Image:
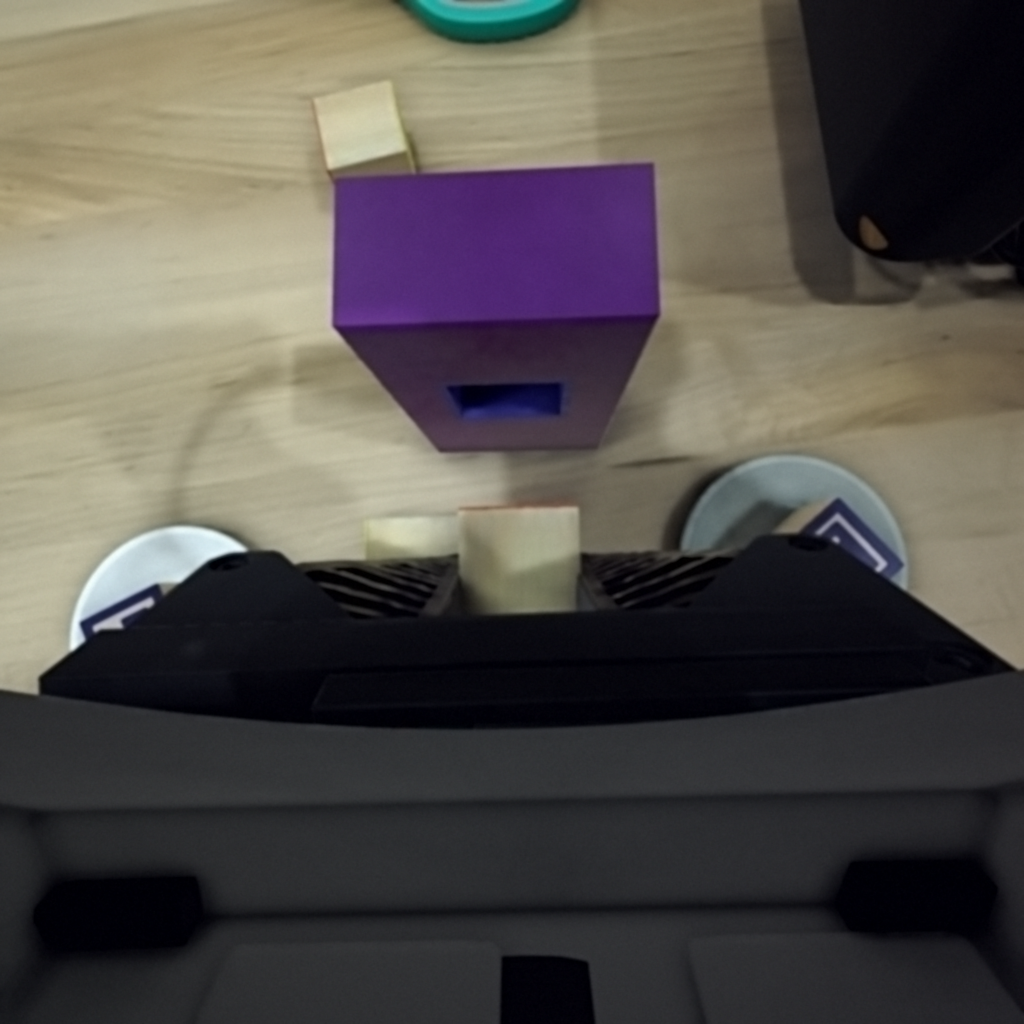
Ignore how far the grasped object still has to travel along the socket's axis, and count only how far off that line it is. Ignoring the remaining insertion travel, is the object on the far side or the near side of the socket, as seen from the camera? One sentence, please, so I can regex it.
It is on the near side.
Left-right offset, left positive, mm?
-2.2 mm
